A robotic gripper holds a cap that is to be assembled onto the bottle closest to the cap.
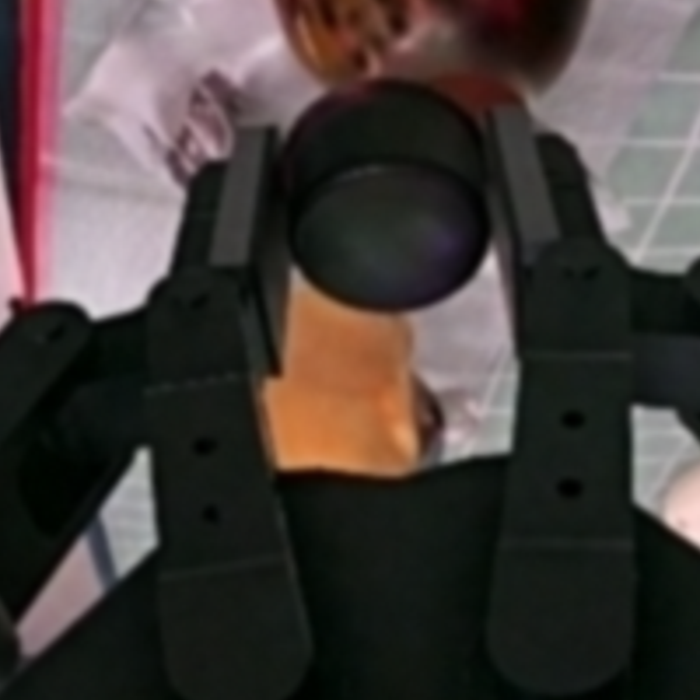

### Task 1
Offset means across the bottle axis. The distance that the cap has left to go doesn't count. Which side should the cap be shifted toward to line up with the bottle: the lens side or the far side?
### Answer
the lens side
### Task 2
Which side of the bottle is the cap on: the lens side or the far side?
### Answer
the far side
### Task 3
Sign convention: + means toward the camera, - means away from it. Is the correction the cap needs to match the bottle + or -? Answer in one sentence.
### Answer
The correction is +.
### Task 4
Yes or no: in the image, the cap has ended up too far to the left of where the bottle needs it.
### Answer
Yes
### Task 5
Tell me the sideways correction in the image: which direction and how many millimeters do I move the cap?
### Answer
Right, 11.5 mm
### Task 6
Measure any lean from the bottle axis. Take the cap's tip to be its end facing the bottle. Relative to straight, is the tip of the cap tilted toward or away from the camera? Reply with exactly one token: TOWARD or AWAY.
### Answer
AWAY
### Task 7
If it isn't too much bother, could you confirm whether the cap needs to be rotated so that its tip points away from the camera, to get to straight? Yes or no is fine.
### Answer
No
